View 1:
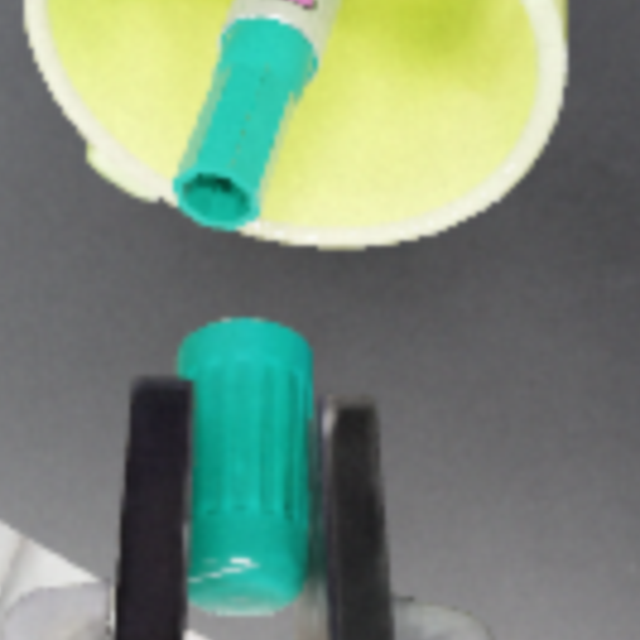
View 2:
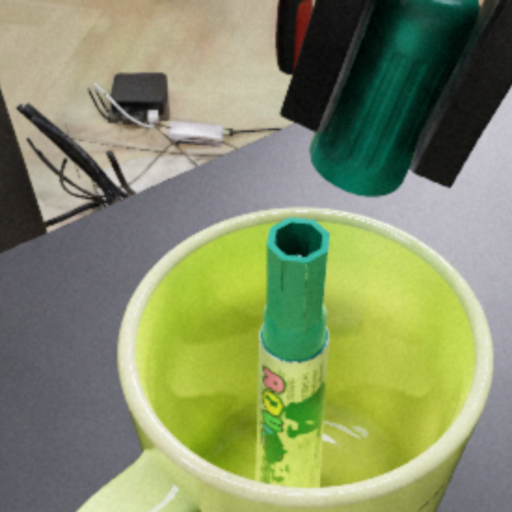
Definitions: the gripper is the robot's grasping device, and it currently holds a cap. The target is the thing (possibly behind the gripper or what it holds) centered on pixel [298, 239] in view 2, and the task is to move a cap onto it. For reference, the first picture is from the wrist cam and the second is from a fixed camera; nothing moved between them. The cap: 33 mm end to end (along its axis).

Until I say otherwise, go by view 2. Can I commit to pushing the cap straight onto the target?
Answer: No. Swing the cap's back end 14 degrees left, pivoting on its leading end. Move the cap 9.5 mm left and 3.7 mm away from the camera. Then slide it straight on.
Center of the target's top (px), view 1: [216, 198]
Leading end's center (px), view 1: [244, 357]
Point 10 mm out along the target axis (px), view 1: [196, 252]
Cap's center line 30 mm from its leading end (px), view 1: [239, 576]
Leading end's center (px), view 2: [356, 161]
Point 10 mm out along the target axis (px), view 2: [300, 201]
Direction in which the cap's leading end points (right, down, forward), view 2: [-0.25, 0.56, 0.79]
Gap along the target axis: 23.1 mm
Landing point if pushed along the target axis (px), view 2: [345, 256]
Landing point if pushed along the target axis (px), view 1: [285, 224]
